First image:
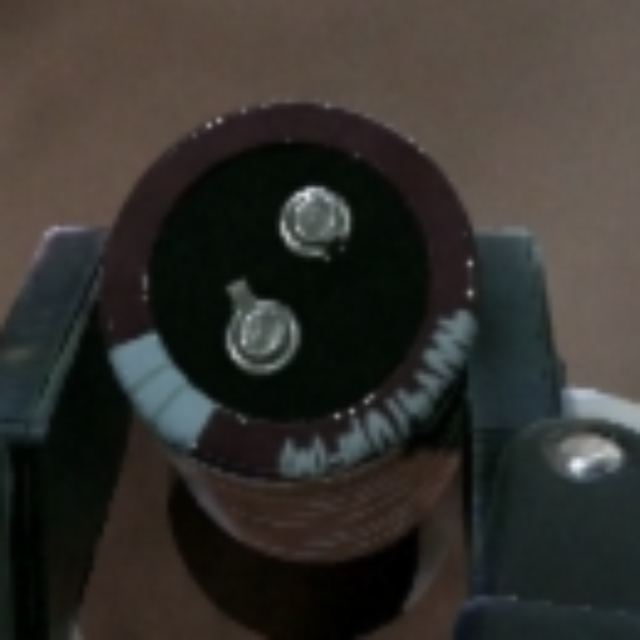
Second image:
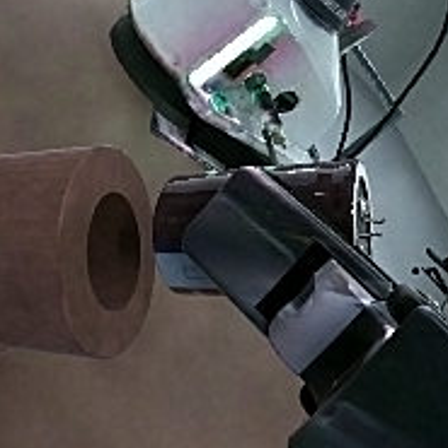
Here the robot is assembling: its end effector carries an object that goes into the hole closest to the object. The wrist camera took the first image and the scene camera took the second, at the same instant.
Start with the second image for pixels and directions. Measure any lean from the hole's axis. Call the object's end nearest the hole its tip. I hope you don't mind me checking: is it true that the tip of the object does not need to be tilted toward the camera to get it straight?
No
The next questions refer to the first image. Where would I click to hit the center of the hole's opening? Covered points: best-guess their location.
(314, 485)
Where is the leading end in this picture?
(320, 404)
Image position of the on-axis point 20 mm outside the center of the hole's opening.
(332, 444)
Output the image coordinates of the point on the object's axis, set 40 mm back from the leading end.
(293, 295)
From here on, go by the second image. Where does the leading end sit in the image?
(181, 234)
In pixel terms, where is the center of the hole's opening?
(116, 252)
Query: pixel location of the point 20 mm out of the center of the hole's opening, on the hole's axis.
(188, 251)
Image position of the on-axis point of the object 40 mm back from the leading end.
(341, 229)
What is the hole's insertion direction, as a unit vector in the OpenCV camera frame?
[-0.89, 0.08, 0.44]
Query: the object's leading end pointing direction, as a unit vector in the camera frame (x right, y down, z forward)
[-0.82, 0.09, 0.57]
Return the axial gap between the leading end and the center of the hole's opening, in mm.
18.3 mm
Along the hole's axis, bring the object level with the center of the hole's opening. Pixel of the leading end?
(115, 235)
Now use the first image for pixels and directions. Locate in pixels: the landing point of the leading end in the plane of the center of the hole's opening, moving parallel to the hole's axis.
(305, 445)
